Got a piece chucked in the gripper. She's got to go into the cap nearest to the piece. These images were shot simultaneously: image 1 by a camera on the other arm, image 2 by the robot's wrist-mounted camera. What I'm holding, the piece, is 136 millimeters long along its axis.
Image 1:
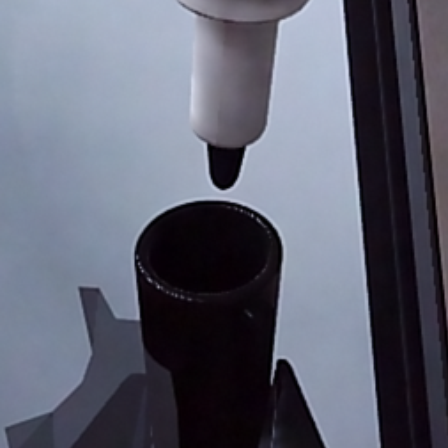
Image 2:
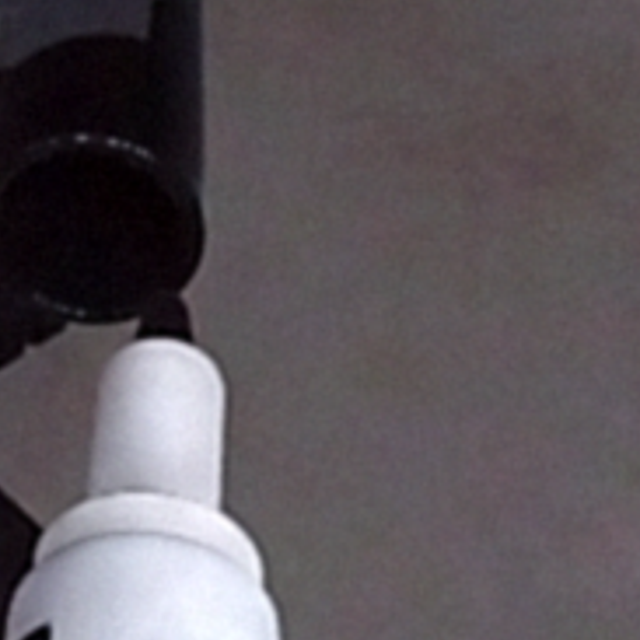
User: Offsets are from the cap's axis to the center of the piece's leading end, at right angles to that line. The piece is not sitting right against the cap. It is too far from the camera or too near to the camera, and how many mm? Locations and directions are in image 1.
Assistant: Too far from the camera, by 5.2 mm.

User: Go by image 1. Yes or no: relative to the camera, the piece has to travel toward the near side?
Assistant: Yes

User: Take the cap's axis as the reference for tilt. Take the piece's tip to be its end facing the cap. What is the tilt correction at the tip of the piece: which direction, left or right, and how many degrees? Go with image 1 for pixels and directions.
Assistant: Right, 3°

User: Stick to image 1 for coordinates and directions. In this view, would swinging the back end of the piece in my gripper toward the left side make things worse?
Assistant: No

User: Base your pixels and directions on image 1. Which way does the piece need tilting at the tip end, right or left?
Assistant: Right

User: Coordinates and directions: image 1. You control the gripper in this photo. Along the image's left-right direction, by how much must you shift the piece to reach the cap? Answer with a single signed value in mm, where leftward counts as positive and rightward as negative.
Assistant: +1.3 mm
